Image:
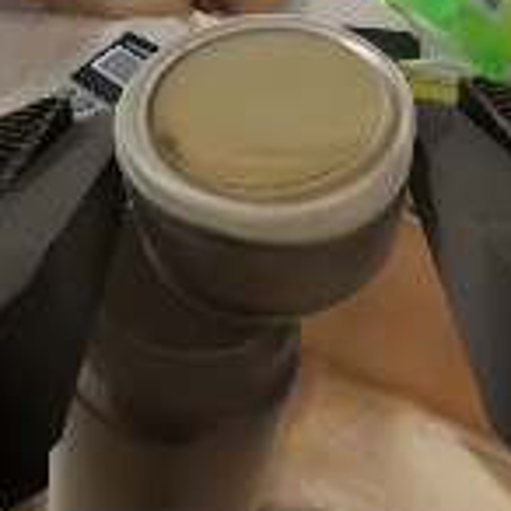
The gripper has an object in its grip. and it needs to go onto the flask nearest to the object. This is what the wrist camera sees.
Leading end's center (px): (270, 203)
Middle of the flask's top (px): (191, 266)
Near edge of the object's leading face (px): (260, 326)
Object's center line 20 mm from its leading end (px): (266, 145)
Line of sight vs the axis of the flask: 44.9°
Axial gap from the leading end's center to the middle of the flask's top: 14.7 mm
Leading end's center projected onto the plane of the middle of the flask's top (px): (260, 249)
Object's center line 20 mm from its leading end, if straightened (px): (285, 134)
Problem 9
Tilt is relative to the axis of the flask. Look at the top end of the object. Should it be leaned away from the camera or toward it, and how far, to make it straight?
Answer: Away from the camera, 13.5 degrees
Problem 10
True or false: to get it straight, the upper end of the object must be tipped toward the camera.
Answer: False
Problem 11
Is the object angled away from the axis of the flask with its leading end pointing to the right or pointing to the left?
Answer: Right
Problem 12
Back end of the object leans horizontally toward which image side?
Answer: Left
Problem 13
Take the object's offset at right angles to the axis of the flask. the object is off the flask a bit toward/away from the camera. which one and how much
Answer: away, 10.2 mm
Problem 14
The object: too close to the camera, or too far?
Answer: Too far
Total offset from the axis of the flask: 18.6 mm
